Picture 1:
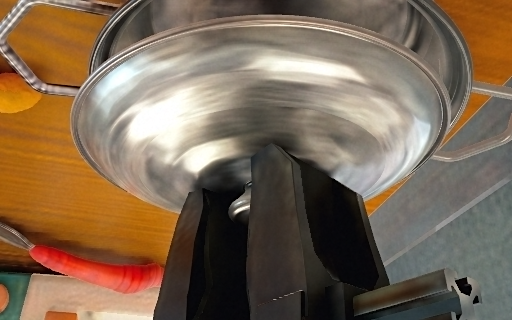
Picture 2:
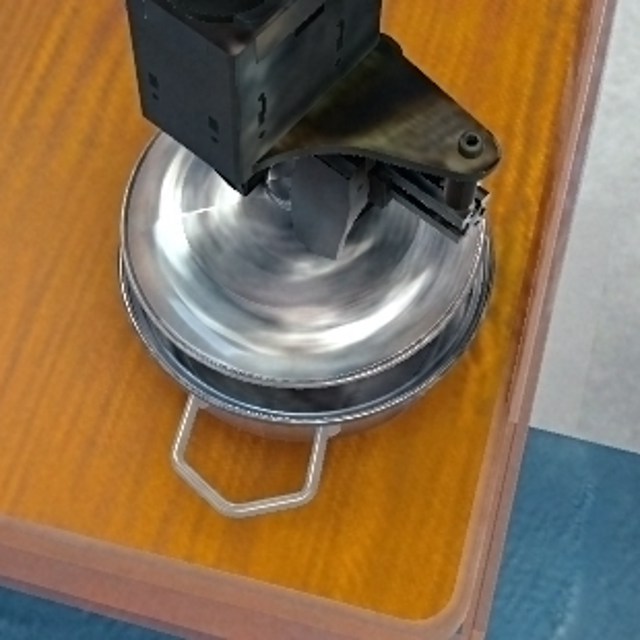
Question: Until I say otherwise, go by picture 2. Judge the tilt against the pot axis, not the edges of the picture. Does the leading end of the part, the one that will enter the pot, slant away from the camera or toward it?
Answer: away
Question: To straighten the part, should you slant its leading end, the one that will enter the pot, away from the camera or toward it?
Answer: toward
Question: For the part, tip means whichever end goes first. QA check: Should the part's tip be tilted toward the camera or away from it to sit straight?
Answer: The tip should be tilted 3° toward the camera.
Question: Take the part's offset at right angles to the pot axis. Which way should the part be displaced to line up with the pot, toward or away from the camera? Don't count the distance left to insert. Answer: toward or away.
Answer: toward
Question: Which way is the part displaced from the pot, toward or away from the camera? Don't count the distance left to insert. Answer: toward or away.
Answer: away
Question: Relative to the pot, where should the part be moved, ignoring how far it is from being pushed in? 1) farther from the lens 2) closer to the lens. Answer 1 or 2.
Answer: 2
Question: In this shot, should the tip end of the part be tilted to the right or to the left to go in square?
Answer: It should be tilted to the left.
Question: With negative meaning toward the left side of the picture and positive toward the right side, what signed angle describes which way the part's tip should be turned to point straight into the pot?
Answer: -3°
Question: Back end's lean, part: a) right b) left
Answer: b
